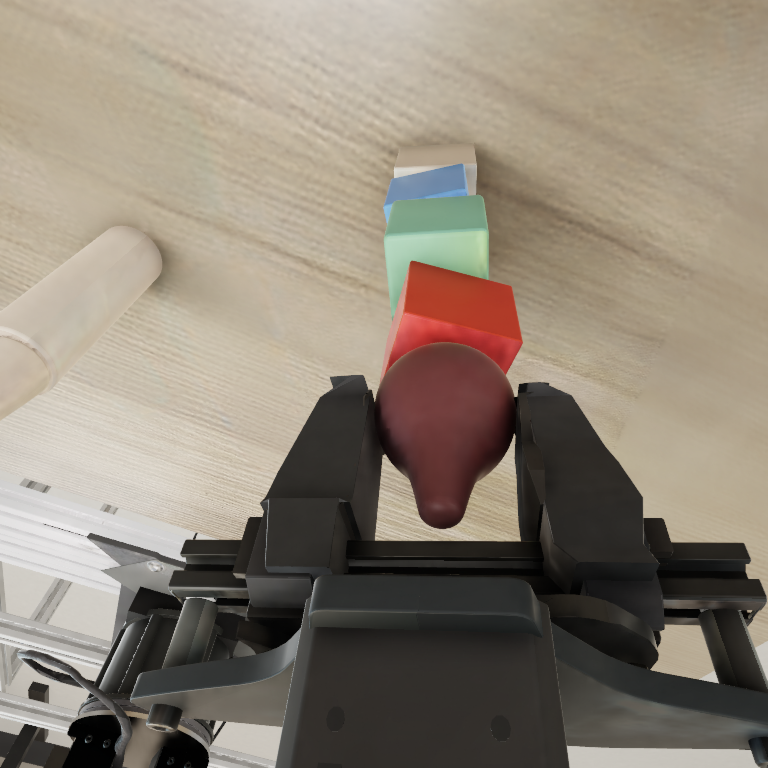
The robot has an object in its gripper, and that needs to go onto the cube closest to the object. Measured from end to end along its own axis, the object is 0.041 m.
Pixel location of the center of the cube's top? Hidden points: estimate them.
(445,374)

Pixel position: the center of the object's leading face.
(445,391)

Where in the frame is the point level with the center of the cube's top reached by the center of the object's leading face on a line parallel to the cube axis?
(445,375)

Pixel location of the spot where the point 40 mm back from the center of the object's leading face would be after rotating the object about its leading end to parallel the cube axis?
(443,523)

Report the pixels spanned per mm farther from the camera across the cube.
3.2

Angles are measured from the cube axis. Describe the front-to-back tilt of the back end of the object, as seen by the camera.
Leaning toward the camera

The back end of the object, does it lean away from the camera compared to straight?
No

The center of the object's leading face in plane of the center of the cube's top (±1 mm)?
no

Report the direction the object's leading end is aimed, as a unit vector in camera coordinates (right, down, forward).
[0.11, -0.56, 0.82]

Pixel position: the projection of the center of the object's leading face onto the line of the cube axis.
(445,390)

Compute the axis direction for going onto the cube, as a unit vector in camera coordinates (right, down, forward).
[0.10, -0.60, 0.79]
